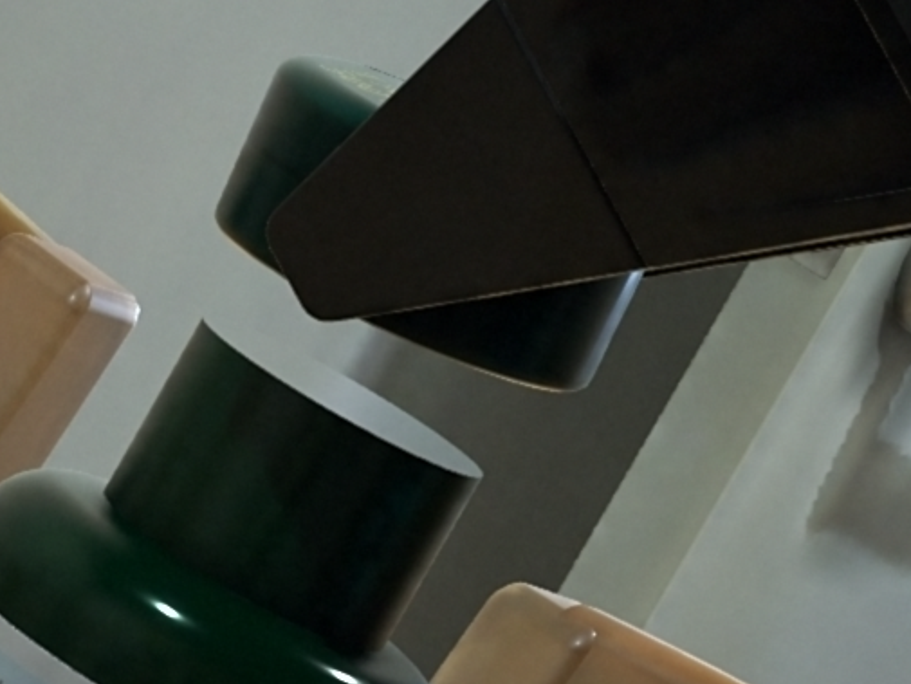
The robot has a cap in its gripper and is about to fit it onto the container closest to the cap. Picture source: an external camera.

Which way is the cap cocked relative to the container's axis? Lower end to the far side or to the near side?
far side
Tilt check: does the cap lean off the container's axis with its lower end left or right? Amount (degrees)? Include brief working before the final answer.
Lower end at [399, 303]
10 mm back along its center line: [442, 209]
If it were straight, that would be at [450, 213]
The difference has a component of 9.1 px left
At about 10.47 px/mm, that's 9.1 / 10.47 = 0.9 mm
Its back end leans asin(0.9 / 10) = 5° that way, so its lower end points right
Answer: 5° right
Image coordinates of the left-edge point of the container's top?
[201, 314]
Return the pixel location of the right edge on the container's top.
[484, 476]
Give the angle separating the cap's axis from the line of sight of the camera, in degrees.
81
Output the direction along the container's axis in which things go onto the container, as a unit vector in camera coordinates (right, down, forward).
[-0.50, 0.86, 0.11]
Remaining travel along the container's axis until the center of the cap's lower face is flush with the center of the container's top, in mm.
10.4 mm
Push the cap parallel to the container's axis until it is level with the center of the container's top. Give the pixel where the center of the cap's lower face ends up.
[345, 397]
